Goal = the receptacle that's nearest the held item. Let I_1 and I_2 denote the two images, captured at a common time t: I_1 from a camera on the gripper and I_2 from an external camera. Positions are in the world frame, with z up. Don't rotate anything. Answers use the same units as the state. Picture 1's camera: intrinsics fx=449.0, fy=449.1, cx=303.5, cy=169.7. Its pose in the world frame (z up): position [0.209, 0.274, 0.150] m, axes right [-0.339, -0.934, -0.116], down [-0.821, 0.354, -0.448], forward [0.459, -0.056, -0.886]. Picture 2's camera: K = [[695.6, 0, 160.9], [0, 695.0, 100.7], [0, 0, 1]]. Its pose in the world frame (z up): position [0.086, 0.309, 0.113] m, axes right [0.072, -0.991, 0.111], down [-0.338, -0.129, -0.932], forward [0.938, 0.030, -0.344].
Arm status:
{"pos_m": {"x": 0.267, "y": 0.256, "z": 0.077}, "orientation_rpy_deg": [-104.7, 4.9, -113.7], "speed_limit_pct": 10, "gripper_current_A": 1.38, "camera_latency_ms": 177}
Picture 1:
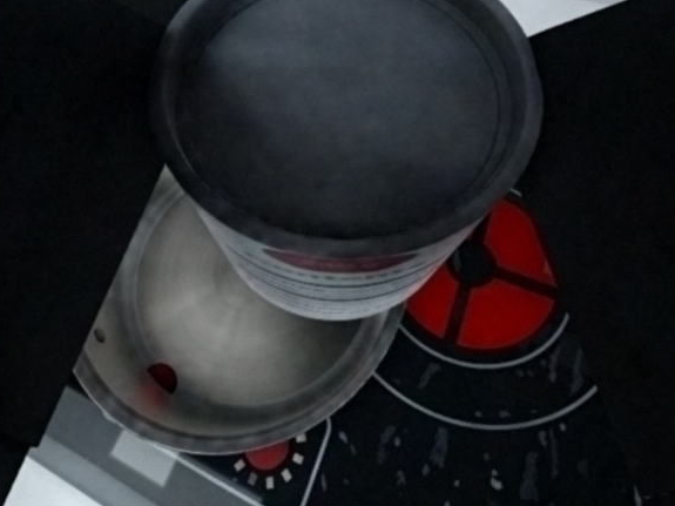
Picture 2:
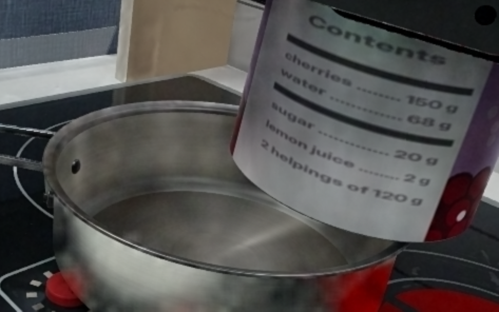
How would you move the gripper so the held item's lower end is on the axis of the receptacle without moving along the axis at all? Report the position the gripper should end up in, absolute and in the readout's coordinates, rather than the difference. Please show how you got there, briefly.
Now at {"x": 0.267, "y": 0.256, "z": 0.077}
Move by {"x": 0.000, "y": 0.031, "z": 0.000}
x: 0.267 + 0.000 = 0.267
y: 0.256 + 0.031 = 0.287
z: 0.077 + 0.000 = 0.077
Answer: {"x": 0.267, "y": 0.287, "z": 0.077}
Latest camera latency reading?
177 ms
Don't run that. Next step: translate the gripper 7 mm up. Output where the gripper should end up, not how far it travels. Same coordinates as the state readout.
{"x": 0.267, "y": 0.256, "z": 0.084}
